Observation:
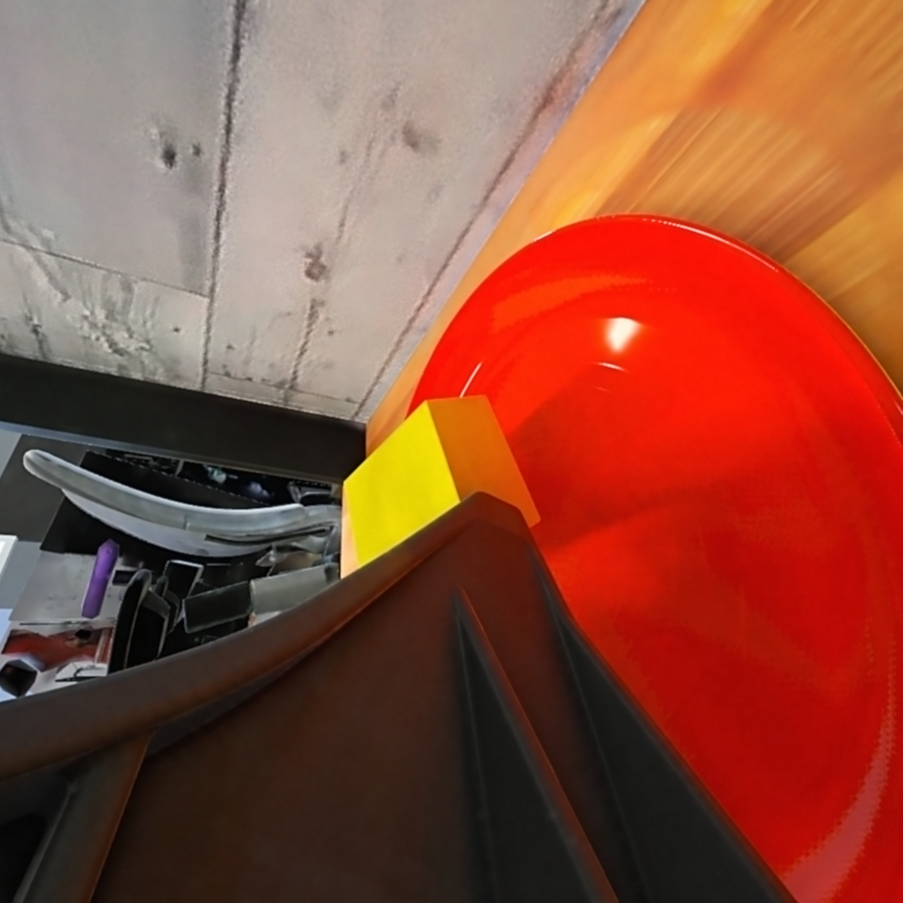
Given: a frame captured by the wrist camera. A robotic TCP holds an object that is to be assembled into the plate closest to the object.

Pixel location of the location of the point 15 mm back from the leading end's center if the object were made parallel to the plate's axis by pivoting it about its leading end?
[414, 483]
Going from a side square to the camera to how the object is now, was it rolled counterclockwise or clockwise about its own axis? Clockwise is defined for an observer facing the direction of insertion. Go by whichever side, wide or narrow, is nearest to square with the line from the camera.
Counterclockwise
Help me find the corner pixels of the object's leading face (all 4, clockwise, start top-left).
[405, 467], [486, 394], [543, 521], [438, 585]
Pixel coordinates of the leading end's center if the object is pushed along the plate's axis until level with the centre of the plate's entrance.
[493, 493]
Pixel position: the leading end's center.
[462, 489]
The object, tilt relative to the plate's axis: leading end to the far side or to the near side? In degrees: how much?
15.4 deg to the far side
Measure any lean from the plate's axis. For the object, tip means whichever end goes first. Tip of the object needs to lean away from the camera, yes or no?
No
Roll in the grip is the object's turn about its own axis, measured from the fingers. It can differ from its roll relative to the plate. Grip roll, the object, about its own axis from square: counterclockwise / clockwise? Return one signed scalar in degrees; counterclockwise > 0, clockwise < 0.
-6.5
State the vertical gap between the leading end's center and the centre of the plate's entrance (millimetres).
10.5
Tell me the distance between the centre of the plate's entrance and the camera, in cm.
13.9 cm
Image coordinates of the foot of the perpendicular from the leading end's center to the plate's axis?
[459, 541]
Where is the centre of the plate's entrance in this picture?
[492, 544]
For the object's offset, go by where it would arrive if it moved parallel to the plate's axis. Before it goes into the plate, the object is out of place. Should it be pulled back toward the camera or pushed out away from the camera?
Pulled back
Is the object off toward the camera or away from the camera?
away from the camera
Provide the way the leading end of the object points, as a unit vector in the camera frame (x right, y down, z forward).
[0.79, 0.21, 0.57]
